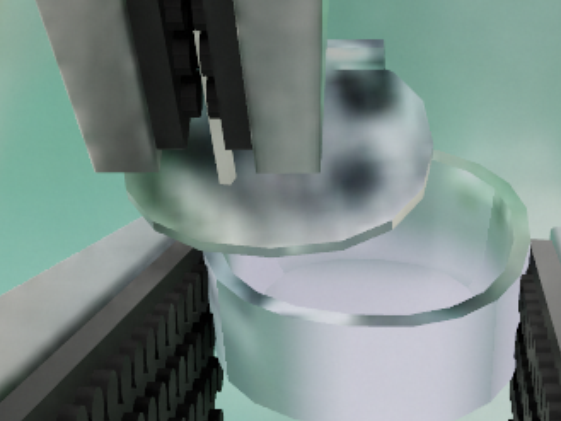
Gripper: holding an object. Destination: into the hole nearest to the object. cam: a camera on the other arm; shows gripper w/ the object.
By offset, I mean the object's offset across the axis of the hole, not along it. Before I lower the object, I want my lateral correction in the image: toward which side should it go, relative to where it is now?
The right.
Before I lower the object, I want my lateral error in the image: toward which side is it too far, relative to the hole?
The left.
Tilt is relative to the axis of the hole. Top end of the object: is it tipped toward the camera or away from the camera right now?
toward
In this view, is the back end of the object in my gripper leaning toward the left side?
Yes
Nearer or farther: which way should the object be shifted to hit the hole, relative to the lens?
Farther
